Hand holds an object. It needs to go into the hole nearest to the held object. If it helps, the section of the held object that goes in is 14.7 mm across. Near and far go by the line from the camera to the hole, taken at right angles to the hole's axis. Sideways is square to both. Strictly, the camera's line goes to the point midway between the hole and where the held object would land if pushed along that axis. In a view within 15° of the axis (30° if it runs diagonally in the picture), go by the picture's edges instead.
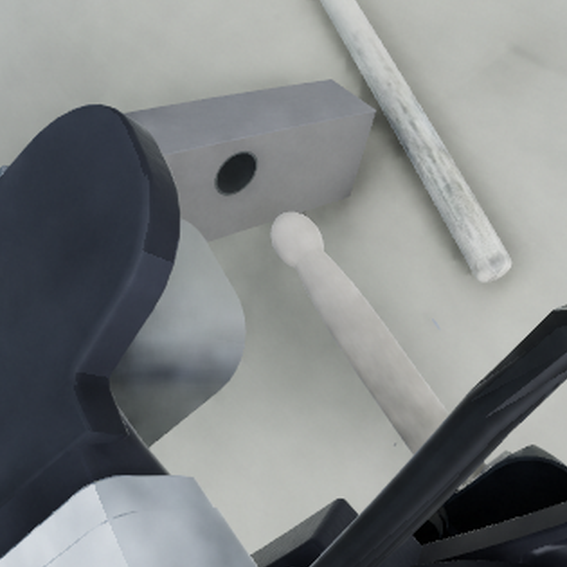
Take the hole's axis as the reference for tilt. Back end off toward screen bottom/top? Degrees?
Toward screen bottom, 12°
